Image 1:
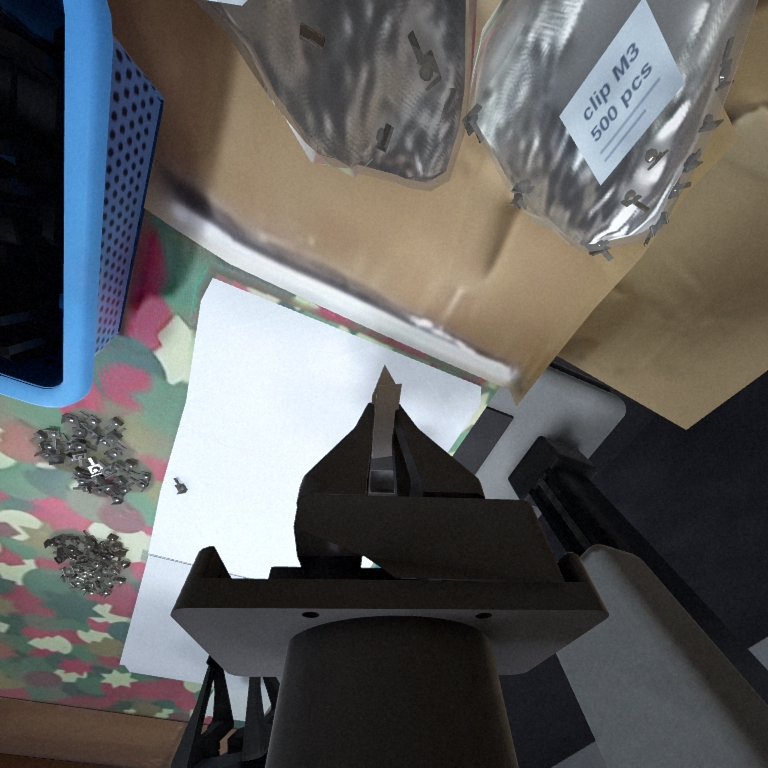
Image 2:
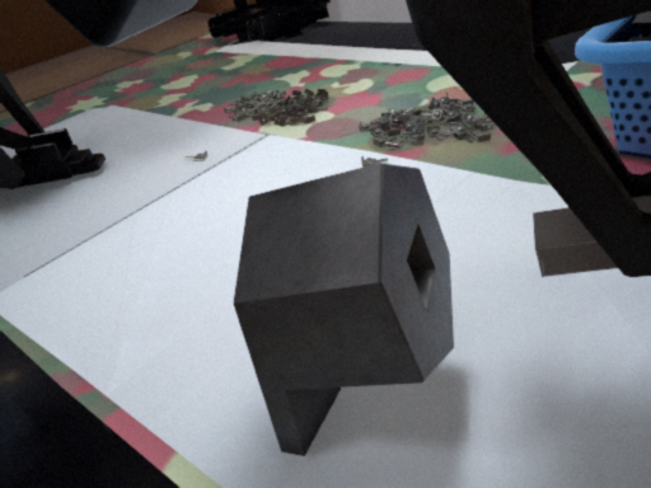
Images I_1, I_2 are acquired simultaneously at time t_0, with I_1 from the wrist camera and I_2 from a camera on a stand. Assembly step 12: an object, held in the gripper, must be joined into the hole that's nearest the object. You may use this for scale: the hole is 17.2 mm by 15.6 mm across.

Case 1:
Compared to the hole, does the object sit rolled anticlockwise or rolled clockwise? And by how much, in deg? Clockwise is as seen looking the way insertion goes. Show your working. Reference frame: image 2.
Across its leading end, its midline runs from (535, 227) to (538, 262)
Matched to the hole, that would run from (536, 231) to (537, 259)
So it's rolled about 12° anticlockwise
So: Anticlockwise, 12 degrees
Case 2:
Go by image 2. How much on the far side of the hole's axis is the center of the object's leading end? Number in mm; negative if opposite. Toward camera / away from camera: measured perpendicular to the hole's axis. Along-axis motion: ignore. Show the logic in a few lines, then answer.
Image 2: leading end at (537, 244), hole at (422, 264)
Image 1: leading end at (380, 450), hole at (383, 481)
Let g be the gap along the axis, d the offset away from image 2's camera, and s the offset downward in image 2
s ≈ -0.6 mm
In image 2 it looks 28.1 mm out along the axis: 0.95 g + 0.3 d = 28.1
In image 1 it looks -4.3 mm across the axis (right is positive): -0.89 d + 0.45 s = -4.3
Solving: g = 28.1 mm, d = 4.5 mm
So: +4.5
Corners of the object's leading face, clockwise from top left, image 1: (368, 445), (388, 442), (392, 456), (372, 458)
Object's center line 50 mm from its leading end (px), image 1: (387, 382)
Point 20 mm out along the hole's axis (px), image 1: (386, 462)
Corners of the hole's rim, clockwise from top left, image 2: (418, 222), (435, 268), (426, 309), (406, 260)
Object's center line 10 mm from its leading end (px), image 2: (581, 238)
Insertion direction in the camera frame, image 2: [-0.88, 0.17, 0.45]
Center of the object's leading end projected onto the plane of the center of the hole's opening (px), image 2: (426, 261)
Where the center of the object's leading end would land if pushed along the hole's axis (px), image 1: (377, 478)
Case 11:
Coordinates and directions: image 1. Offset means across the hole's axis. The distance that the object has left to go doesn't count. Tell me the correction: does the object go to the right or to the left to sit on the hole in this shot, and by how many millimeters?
To the right, 4.3 millimeters
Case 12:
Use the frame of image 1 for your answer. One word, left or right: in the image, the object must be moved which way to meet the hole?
right
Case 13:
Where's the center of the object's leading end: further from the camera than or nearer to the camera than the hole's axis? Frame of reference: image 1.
Further
